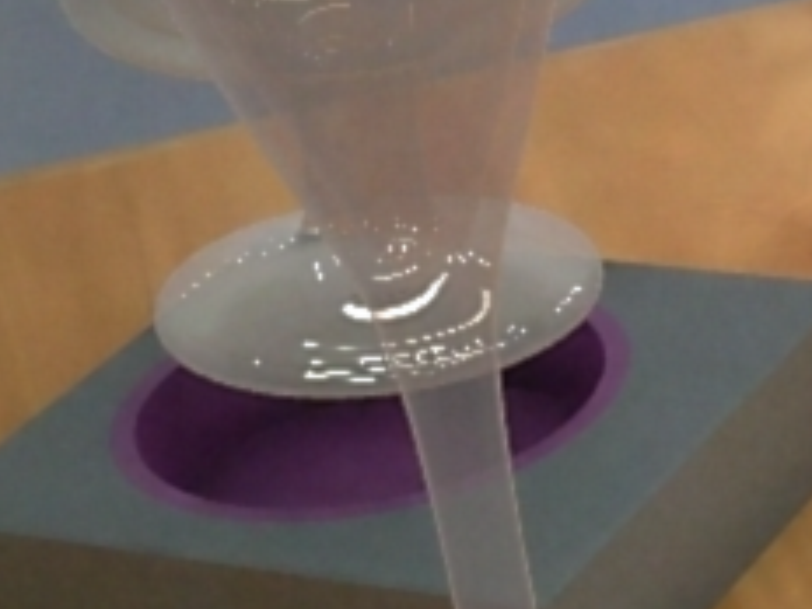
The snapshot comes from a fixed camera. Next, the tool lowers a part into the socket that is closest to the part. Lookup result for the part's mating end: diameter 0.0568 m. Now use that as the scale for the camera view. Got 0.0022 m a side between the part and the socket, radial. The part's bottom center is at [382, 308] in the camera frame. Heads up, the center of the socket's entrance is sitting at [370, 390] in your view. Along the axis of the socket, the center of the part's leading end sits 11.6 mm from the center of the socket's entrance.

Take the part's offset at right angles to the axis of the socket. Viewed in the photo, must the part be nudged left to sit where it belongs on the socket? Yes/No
Yes

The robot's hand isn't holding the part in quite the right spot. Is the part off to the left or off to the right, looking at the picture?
It's off to the right.

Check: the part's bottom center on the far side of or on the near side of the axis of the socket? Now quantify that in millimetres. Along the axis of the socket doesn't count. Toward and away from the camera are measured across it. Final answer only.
1.0 mm to the near side

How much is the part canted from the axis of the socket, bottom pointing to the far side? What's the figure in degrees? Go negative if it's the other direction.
-2

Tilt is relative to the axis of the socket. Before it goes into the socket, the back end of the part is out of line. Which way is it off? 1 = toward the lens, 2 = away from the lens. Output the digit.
2
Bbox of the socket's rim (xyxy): [135, 283, 605, 509]
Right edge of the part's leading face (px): [601, 278]
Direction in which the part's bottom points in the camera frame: [0.05, 0.89, 0.45]
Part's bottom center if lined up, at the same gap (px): [353, 310]
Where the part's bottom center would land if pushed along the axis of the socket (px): [398, 388]
